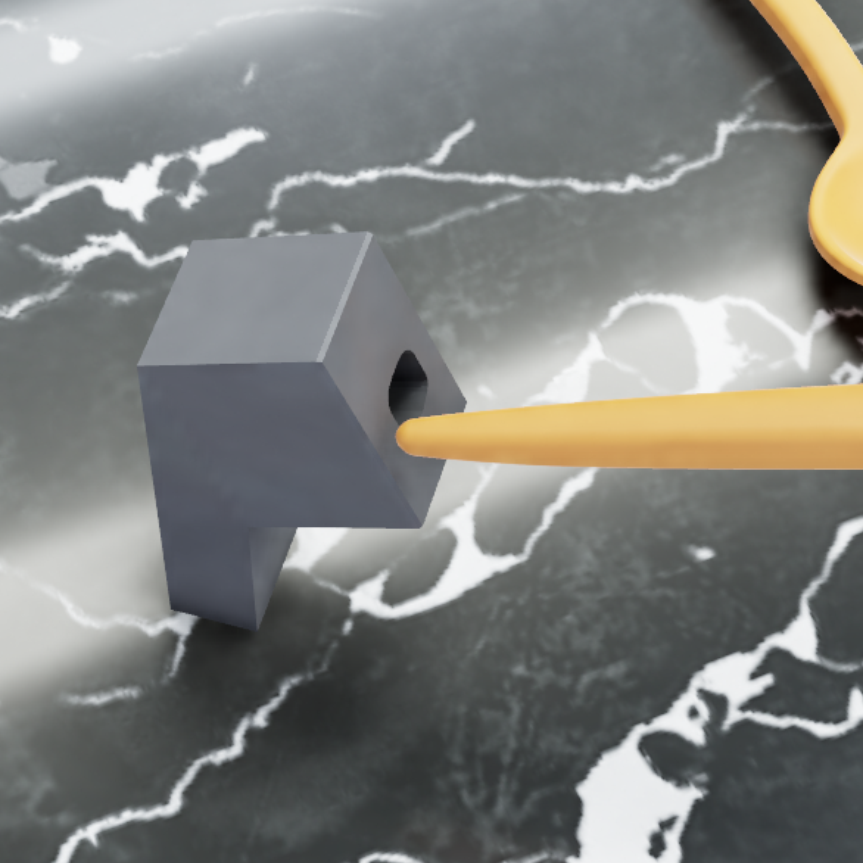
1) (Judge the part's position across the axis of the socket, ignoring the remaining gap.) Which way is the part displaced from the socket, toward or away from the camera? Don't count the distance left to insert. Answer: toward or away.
toward
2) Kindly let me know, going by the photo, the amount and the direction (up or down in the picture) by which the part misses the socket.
Down, 5 mm
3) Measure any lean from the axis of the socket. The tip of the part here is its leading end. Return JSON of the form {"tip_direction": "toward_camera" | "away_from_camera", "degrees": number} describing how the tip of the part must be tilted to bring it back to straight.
{"tip_direction": "away_from_camera", "degrees": 9}
